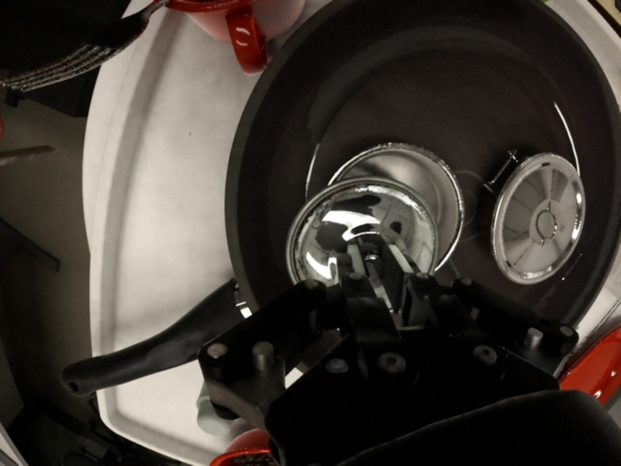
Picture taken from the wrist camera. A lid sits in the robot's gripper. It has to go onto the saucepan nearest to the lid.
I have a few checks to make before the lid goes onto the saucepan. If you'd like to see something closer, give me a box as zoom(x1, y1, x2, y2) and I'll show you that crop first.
zoom(200, 0, 580, 380)
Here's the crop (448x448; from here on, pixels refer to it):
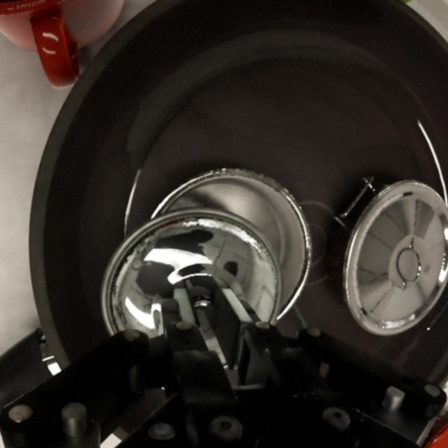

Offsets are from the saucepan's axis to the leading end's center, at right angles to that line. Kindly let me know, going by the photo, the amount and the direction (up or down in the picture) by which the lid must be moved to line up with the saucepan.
Up, 16 mm

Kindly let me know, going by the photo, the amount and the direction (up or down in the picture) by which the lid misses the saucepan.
Down, 16 mm

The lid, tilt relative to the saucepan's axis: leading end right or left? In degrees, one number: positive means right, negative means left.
0

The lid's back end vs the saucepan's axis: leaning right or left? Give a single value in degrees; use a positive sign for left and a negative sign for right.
0

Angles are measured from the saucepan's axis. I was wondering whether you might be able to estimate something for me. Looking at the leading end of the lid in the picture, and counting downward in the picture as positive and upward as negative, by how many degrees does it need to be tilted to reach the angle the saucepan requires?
+2°
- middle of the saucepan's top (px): [230, 261]
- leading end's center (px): [195, 299]
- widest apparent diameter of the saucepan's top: 181 px
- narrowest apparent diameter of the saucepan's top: 166 px
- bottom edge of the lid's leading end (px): [188, 375]
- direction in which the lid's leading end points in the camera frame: [0.00, -0.35, 0.94]
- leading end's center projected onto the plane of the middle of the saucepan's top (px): [190, 290]
